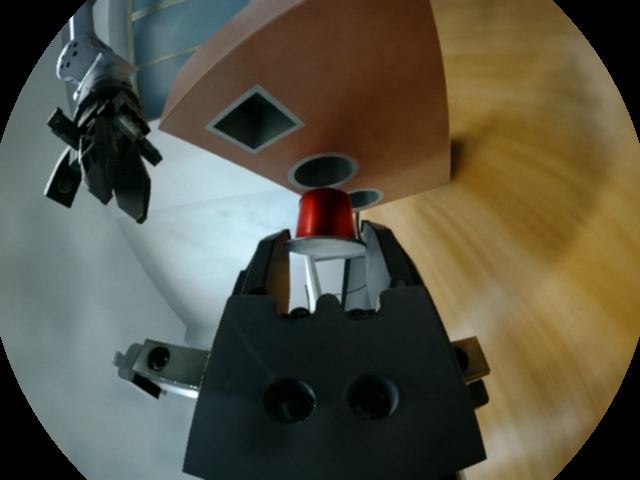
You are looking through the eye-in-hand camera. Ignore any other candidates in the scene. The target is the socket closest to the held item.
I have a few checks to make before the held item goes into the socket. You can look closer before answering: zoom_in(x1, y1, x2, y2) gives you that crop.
zoom_in(260, 120, 430, 290)
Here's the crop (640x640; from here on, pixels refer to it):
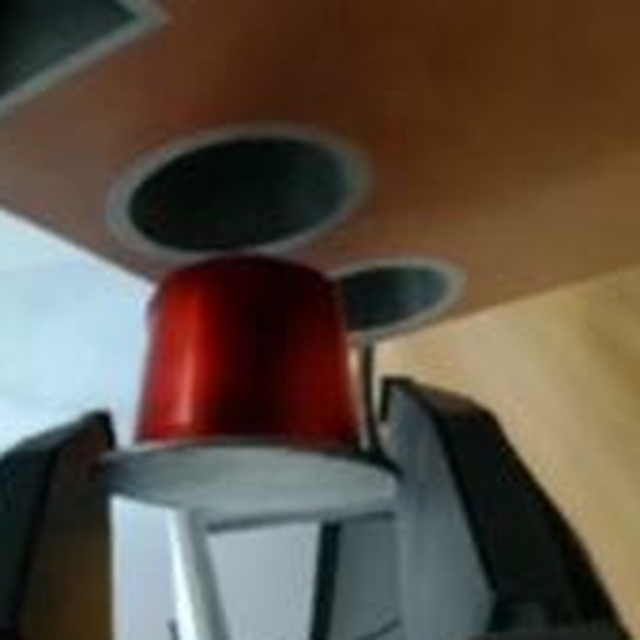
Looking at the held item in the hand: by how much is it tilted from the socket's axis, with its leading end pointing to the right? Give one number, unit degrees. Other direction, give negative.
10
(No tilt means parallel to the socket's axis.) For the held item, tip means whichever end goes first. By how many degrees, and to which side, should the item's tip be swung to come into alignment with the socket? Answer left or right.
10 degrees, left
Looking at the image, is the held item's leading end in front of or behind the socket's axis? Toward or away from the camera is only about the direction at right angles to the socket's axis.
behind
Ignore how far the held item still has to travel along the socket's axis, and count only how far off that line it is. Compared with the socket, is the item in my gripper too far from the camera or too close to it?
It's too far from the camera.
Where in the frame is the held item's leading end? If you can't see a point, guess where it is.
(248, 270)
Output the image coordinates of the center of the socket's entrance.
(239, 201)
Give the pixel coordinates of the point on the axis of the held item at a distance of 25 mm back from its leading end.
(245, 461)
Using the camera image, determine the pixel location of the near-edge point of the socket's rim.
(228, 140)
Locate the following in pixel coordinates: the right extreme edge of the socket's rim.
(349, 183)
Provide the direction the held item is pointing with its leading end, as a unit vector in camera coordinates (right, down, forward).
[0.02, -0.97, 0.24]
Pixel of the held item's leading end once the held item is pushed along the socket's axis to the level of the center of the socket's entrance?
(238, 218)
